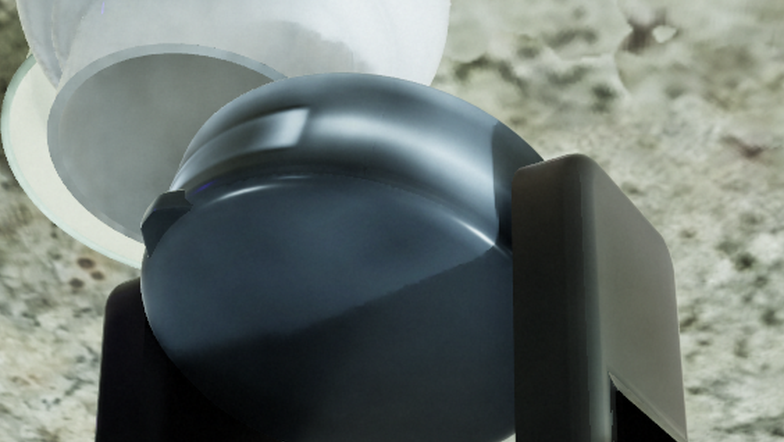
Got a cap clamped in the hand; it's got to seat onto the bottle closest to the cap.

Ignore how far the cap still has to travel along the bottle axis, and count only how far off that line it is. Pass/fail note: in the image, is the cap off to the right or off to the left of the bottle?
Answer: Off to the right
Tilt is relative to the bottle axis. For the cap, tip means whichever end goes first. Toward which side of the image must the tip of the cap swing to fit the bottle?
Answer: Left
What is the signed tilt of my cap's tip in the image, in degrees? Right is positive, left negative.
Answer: 7°
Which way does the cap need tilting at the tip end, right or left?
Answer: Left
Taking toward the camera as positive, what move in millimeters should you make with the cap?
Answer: -3.5 mm
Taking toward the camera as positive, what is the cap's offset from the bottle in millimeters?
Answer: 3.5 mm
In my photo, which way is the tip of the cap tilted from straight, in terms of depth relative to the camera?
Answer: Away from the camera
